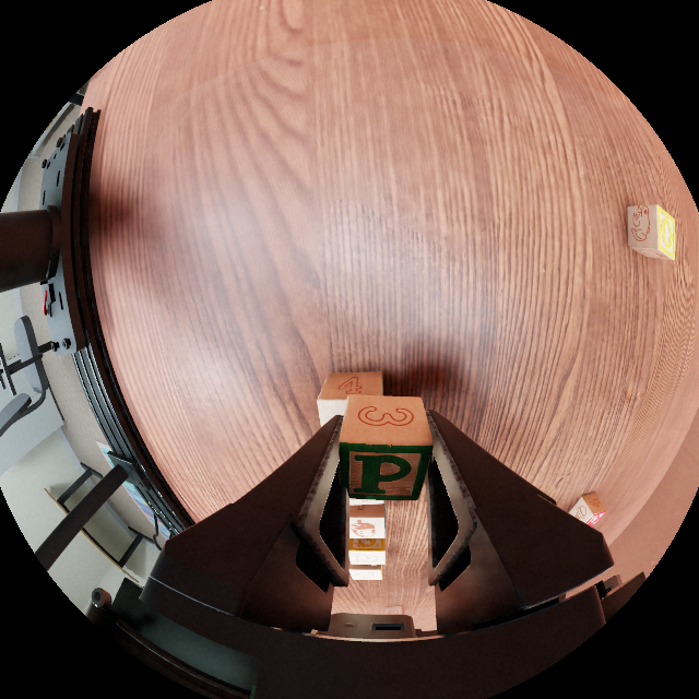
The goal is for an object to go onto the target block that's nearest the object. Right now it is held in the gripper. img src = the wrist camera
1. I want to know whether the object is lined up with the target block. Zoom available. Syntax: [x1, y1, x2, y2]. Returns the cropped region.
[230, 340, 490, 600]
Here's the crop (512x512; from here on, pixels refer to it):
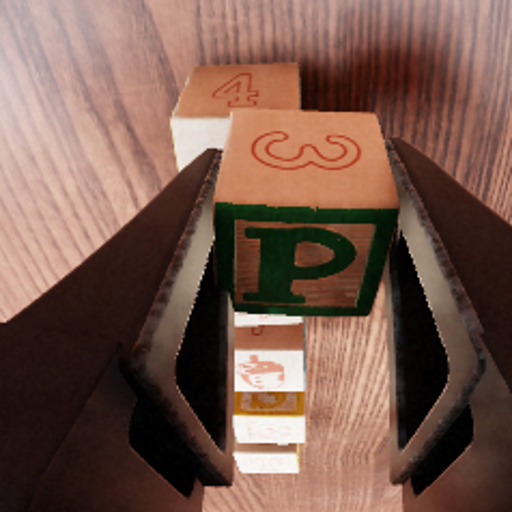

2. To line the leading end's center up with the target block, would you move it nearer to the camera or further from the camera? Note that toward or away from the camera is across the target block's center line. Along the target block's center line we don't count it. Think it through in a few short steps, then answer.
Leading end at (299, 166), target block at (238, 172)
Gap along the axis ≈ 6.7 mm
Pushed straight on, it lands at (299, 149)
Its miss has a component of 26.3 px nearer to the camera
Scale that way ≈ 3.48 px/mm
Offset = 26.3 / 3.48 = 7.6 mm
Answer: further

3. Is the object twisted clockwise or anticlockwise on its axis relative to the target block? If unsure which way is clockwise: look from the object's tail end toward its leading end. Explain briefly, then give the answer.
Across its leading end, its midline runs from (230, 163) to (367, 168)
Matched to the target block, that would run from (231, 168) to (368, 163)
So it's rolled about 5° clockwise
Answer: clockwise

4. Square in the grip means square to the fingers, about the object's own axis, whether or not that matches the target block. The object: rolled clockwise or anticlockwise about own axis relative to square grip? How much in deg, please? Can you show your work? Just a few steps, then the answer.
Across its leading end, its midline runs from (230, 163) to (367, 168)
Square in the fingers, that would run from (231, 169) to (368, 162)
So it's rolled about 6° clockwise
Answer: clockwise, 6°

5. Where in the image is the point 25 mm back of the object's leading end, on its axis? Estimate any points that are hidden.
(300, 250)

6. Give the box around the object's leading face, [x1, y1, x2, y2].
[230, 104, 377, 218]

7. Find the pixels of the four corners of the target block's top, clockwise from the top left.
(167, 118), (300, 116), (303, 218), (185, 218)

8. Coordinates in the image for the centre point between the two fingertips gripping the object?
(302, 175)

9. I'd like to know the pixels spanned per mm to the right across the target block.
4.2

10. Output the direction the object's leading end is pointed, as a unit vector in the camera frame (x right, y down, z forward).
[0.10, -0.36, 0.93]

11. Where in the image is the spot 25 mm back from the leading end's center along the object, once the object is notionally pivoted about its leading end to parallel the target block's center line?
(300, 247)

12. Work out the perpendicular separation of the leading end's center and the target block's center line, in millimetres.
15.6 mm
